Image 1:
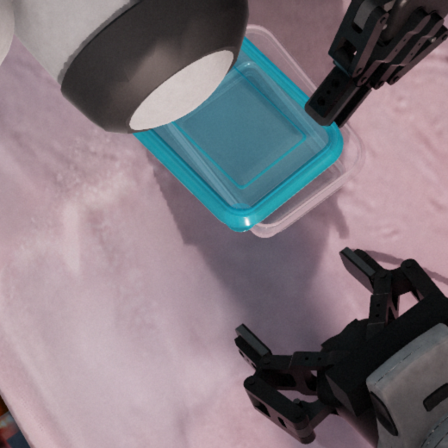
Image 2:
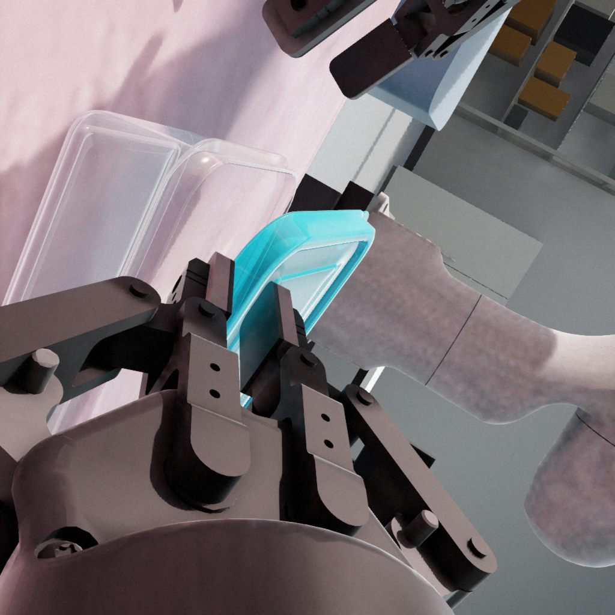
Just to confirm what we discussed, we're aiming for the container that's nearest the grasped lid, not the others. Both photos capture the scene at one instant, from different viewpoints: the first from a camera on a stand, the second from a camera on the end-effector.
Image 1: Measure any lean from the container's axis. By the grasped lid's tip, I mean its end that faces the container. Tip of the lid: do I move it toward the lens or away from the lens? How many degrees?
Away from the lens, 9°
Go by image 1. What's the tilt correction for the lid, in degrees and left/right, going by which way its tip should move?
2° left
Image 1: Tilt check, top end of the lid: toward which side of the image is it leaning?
Left
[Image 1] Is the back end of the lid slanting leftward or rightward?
It slants leftward.
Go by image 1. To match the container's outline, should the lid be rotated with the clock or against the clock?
with
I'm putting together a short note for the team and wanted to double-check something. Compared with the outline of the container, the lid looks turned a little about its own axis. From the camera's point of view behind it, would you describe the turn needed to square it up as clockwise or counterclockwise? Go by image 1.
Clockwise
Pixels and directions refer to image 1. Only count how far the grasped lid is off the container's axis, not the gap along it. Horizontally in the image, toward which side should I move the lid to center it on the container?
The right.
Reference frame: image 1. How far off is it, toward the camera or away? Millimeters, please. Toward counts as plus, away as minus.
+6.4 mm
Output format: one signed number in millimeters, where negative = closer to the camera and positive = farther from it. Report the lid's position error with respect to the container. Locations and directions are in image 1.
-6.4
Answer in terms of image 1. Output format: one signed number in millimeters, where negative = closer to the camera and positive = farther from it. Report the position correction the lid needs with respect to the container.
6.4
